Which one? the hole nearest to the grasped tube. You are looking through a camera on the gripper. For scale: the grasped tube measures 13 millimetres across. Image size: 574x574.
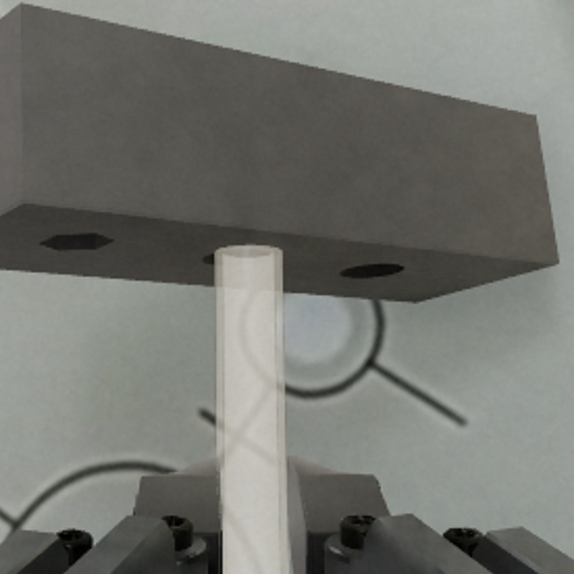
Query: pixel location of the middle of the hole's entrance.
(236, 257)

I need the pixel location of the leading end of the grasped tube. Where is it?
(248, 252)

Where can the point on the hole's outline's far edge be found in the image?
(237, 265)

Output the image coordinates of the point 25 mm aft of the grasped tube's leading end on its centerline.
(250, 385)

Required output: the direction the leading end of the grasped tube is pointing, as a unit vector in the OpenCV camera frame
[-0.01, -0.95, 0.32]

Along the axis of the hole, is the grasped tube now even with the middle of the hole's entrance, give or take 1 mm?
Yes

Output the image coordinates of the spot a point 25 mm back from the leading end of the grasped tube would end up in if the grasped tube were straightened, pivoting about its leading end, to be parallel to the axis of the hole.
(257, 384)

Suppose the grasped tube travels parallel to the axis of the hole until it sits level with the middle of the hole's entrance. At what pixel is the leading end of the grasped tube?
(248, 249)

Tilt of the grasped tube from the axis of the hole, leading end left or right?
Right

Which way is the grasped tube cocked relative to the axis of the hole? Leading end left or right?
Right

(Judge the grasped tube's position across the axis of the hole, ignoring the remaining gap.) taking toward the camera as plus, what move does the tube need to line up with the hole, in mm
-7 mm

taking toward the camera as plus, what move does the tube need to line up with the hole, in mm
-7 mm

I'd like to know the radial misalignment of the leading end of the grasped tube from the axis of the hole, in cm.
0.7
